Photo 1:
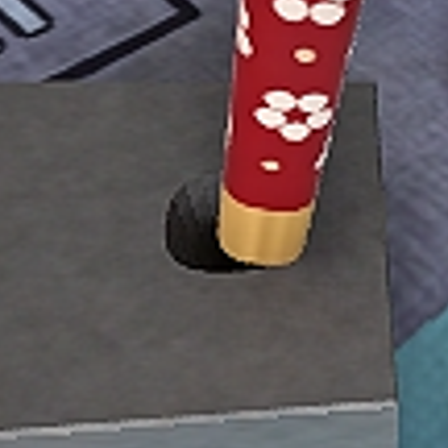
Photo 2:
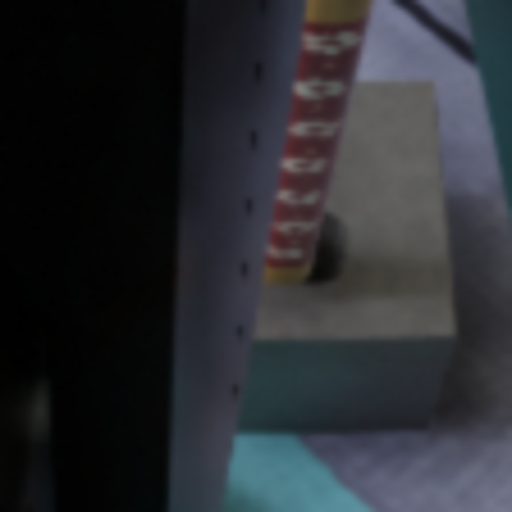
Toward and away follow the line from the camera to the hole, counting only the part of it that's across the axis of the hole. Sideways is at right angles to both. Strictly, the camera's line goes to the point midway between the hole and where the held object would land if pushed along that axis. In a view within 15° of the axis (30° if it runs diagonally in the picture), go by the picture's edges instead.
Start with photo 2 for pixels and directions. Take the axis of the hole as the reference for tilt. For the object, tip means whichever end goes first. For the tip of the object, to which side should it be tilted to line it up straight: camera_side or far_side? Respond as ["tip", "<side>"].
["tip", "camera_side"]

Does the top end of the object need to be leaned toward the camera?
No

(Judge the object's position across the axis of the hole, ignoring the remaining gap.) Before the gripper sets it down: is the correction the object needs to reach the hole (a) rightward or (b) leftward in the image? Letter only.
a

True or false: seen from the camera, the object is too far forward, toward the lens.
True

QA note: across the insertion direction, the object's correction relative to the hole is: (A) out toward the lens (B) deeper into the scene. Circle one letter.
B

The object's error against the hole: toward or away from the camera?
Toward
